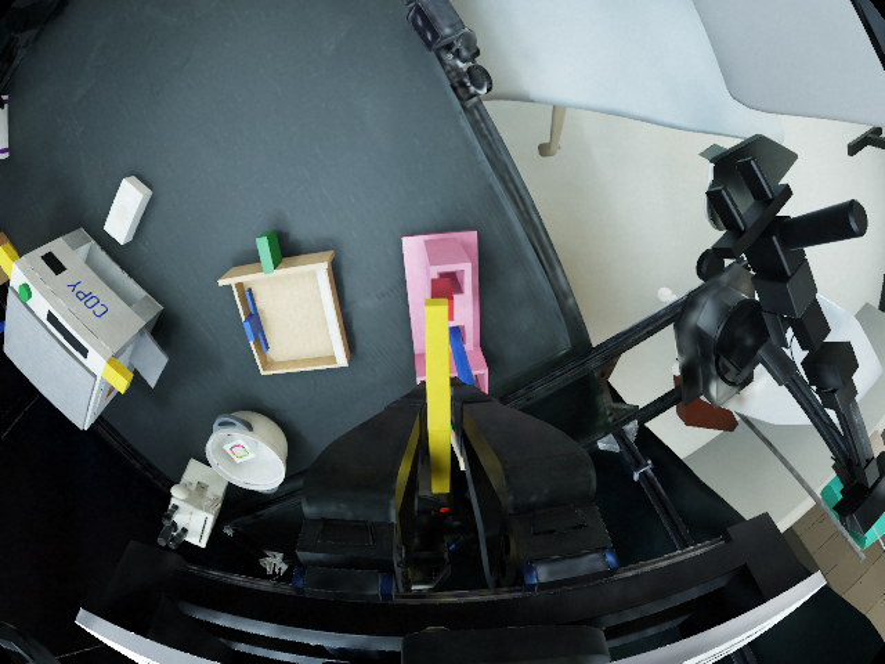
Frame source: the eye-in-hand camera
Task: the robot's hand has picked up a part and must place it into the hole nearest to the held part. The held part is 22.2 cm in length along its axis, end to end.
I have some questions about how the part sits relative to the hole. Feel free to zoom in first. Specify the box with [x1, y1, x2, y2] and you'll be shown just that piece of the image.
[380, 210, 520, 350]
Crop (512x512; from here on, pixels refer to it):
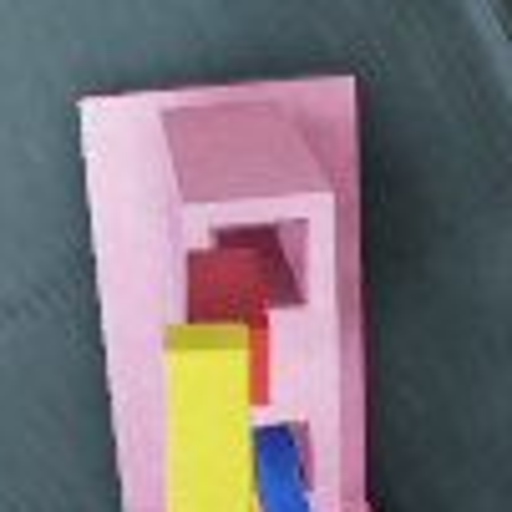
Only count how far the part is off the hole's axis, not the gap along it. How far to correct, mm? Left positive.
-9.7 mm
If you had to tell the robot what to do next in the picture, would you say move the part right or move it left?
I'd say move it right.
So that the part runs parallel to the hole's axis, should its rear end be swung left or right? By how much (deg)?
right, 2.1°
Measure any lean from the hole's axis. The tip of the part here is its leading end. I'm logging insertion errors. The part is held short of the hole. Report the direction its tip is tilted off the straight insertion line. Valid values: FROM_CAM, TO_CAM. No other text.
FROM_CAM
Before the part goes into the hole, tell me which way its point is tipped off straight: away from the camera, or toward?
Away
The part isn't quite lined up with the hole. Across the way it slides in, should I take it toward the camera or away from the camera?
away
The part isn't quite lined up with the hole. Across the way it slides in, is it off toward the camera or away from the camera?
toward
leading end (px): (220, 282)
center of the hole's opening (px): (261, 269)
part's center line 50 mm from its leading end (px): (226, 351)
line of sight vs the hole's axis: 22.5°
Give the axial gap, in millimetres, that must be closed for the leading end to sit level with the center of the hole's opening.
Unclear from this far: probably 5 to 37 mm. A closer look would help.
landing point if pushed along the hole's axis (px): (214, 261)
